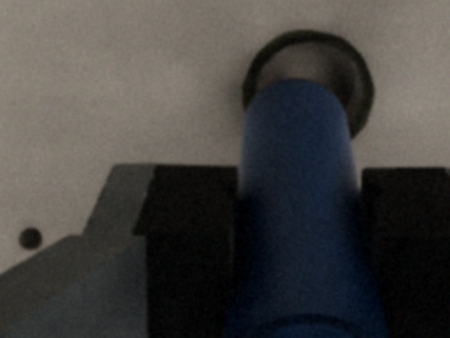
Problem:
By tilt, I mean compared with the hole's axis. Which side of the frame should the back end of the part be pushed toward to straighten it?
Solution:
Right
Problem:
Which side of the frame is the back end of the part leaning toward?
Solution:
Left
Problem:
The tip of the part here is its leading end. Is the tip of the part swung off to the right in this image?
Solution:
Yes.
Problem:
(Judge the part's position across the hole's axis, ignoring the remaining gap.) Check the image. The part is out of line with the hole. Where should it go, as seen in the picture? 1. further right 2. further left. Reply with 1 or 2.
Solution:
1
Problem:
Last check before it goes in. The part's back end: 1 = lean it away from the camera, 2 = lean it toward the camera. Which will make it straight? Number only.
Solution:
2
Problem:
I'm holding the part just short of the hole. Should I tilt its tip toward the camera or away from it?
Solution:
Away from the camera.
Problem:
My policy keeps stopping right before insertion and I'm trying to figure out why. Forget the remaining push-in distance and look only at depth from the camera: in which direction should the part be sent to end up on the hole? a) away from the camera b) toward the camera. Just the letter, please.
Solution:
b
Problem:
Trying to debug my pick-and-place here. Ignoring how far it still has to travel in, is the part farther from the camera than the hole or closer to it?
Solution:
Farther
